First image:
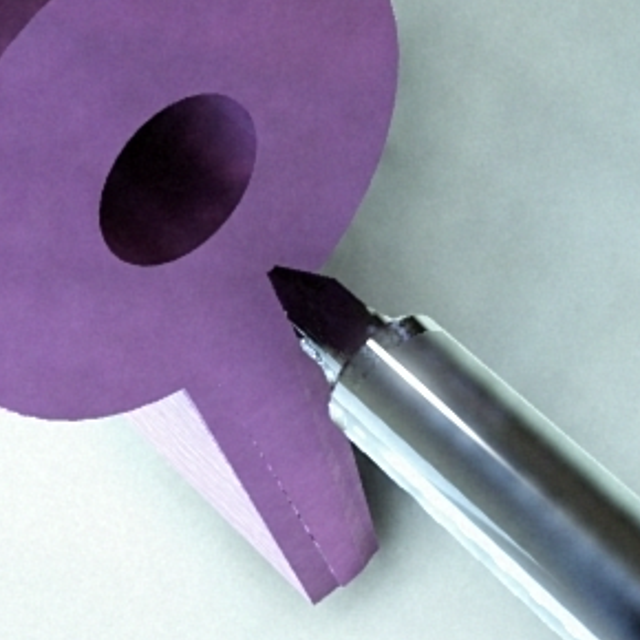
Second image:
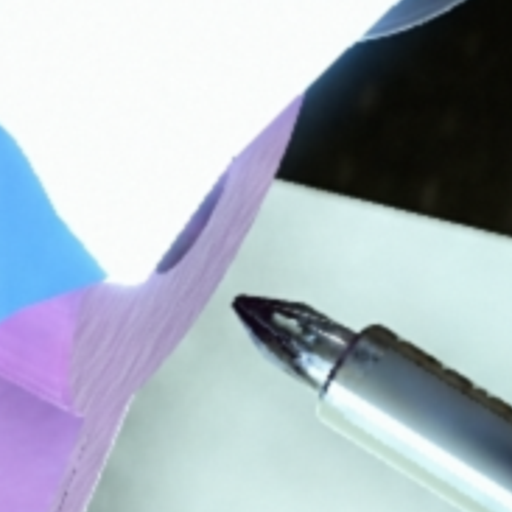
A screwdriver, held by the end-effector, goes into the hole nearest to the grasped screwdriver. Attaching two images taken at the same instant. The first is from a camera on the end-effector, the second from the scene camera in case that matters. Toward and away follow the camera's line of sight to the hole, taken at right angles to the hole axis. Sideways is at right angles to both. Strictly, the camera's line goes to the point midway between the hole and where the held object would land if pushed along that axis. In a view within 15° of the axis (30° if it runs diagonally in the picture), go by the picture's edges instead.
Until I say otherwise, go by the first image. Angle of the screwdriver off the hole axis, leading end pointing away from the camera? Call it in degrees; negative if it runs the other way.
-4.5
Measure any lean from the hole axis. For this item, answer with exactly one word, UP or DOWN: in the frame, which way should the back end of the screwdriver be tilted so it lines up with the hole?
UP
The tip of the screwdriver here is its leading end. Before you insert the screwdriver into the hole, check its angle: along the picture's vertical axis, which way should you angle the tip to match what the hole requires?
Down
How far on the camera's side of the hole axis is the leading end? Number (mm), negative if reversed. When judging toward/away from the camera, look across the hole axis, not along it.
-7
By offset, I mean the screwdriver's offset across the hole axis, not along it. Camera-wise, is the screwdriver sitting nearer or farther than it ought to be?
farther
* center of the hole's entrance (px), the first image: [180, 182]
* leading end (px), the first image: [272, 272]
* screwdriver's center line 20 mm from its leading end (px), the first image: [471, 451]
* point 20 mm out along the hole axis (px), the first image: [372, 340]
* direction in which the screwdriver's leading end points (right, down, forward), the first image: [-0.62, -0.60, 0.50]
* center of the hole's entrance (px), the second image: [194, 200]
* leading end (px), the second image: [234, 299]
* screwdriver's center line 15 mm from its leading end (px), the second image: [384, 393]
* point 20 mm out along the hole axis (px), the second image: [405, 308]
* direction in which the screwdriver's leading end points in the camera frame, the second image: [-0.82, -0.53, 0.22]
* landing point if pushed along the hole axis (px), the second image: [173, 267]
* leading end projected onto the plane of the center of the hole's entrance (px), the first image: [220, 228]
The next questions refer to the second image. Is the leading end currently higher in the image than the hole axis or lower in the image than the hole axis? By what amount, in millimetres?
6 mm lower
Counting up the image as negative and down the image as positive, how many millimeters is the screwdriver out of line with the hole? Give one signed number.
+6 mm
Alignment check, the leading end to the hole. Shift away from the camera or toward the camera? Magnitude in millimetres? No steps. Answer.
4 mm toward
